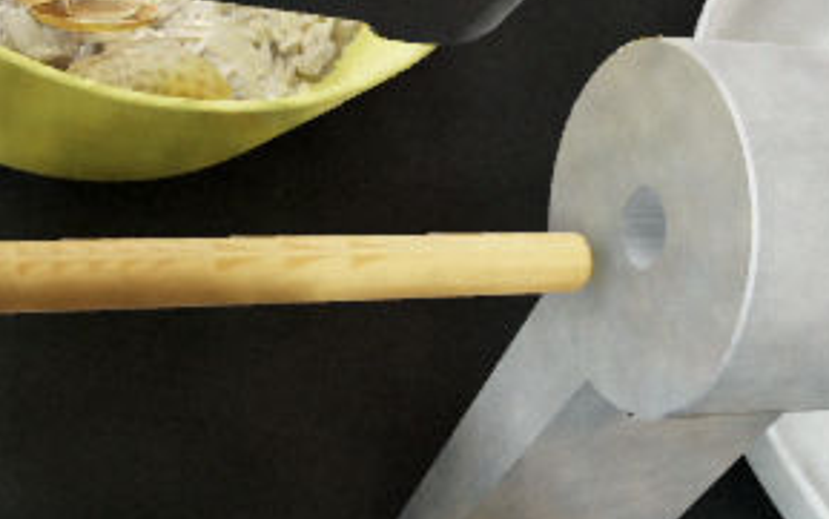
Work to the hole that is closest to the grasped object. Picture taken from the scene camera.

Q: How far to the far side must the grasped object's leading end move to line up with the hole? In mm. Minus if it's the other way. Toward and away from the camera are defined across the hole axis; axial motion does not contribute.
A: 2.5
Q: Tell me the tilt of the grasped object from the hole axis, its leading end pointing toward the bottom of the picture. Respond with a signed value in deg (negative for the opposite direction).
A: -1
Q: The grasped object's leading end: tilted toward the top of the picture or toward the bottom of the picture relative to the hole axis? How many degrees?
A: up, 1 degree
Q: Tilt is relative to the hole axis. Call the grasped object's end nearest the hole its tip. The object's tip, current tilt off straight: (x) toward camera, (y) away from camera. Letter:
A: x
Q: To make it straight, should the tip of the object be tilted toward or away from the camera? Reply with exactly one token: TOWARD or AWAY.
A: AWAY
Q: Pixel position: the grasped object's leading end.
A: [583, 261]
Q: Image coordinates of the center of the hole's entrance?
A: [643, 226]
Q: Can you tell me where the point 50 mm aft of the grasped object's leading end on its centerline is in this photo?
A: [182, 272]
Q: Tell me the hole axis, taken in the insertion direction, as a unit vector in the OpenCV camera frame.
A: [0.82, 0.05, 0.56]
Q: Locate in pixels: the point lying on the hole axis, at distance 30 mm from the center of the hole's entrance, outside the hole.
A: [432, 225]
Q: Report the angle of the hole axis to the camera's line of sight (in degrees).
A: 57 degrees
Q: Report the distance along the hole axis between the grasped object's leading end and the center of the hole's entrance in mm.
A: 10.4 mm
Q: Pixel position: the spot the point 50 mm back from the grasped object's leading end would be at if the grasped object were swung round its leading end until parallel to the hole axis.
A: [196, 263]
